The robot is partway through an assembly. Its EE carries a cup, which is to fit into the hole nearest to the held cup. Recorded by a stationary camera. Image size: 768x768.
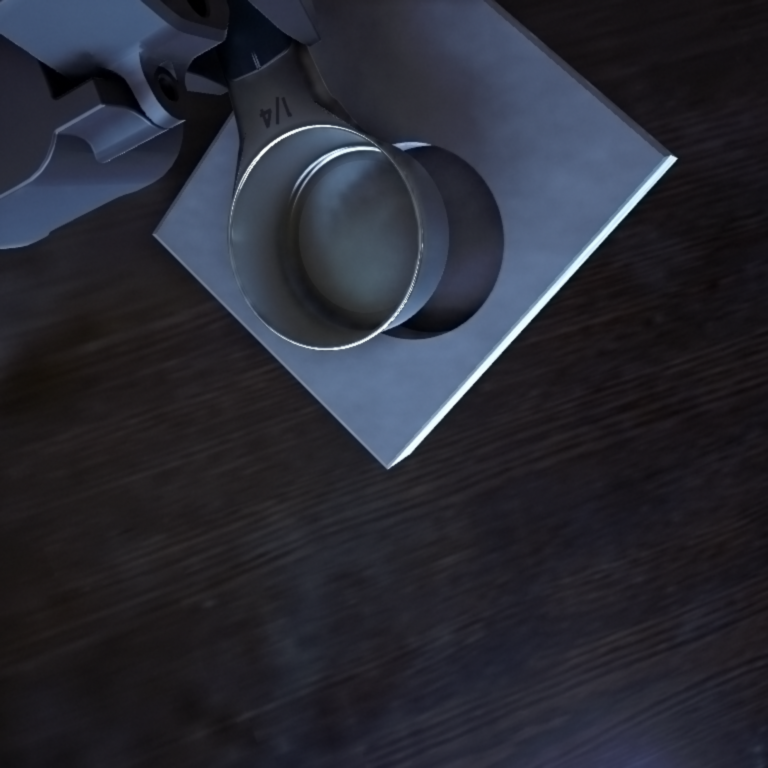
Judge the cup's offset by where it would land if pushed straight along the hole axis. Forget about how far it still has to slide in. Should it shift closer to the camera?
Yes
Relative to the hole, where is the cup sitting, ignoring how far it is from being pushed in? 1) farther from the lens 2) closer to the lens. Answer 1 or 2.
1
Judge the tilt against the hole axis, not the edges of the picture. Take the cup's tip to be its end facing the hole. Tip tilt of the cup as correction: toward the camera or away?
As correction, the tip should be tilted 4° away from the camera.
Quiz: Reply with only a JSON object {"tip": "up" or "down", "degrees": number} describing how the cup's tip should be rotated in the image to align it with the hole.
{"tip": "up", "degrees": 2}
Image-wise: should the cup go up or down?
Down
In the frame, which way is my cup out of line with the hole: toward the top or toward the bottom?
top
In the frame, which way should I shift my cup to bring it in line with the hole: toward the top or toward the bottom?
bottom
